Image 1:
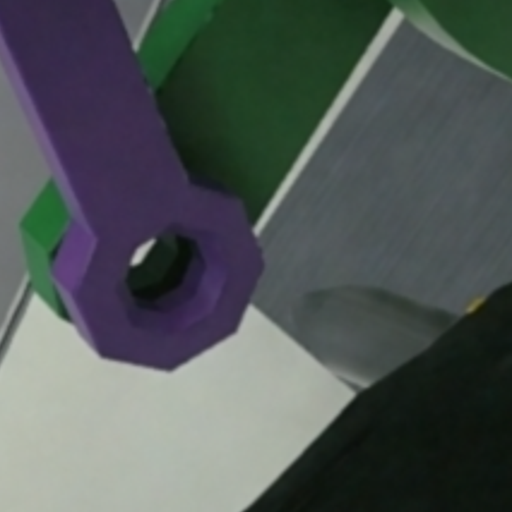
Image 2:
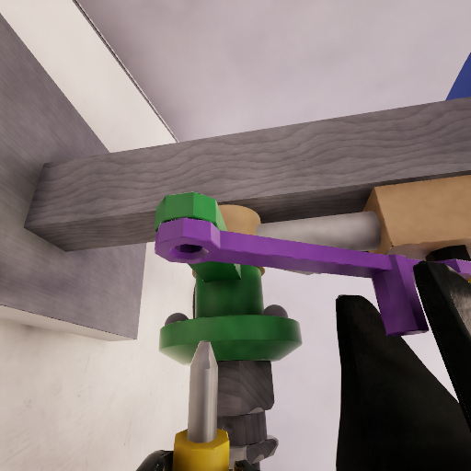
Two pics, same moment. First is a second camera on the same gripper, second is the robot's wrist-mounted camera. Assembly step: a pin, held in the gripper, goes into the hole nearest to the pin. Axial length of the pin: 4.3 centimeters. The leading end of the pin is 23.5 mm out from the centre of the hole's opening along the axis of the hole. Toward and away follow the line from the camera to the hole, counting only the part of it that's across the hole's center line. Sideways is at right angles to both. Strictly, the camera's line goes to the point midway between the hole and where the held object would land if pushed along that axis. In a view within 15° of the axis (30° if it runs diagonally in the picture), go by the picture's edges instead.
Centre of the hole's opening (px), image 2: [188, 252]
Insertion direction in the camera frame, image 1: [-0.53, -0.33, 0.78]
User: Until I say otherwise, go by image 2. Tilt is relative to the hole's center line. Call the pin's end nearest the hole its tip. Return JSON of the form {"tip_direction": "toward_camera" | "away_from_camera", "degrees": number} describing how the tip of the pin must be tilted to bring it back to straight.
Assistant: {"tip_direction": "away_from_camera", "degrees": 12}
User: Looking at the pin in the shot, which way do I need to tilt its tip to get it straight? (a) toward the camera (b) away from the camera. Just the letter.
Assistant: b
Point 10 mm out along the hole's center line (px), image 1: [220, 319]
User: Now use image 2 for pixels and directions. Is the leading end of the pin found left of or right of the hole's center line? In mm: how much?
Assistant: Right, 4.8 mm
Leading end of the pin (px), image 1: [300, 309]
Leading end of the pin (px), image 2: [204, 341]
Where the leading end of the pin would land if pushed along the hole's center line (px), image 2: [205, 257]
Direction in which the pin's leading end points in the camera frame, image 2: [0.01, -0.97, 0.25]
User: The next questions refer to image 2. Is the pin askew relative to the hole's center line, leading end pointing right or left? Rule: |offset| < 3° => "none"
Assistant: none
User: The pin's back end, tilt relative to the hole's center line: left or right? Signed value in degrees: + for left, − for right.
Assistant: 1
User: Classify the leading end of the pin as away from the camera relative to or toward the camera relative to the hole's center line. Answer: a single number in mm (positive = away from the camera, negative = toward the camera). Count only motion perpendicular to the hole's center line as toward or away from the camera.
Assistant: 4.2
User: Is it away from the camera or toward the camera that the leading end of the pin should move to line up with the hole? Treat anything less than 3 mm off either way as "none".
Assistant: Toward
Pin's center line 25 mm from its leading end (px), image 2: [201, 450]
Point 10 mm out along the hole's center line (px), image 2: [187, 286]
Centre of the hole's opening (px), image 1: [172, 278]
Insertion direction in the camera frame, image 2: [-0.04, -0.90, 0.43]
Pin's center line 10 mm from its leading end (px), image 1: [382, 340]
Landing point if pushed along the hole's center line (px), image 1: [177, 213]
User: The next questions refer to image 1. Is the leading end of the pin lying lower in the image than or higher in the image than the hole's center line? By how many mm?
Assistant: Higher, 4.9 mm
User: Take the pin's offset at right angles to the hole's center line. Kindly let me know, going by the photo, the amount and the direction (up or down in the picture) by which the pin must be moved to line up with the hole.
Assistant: Down, 4.9 mm
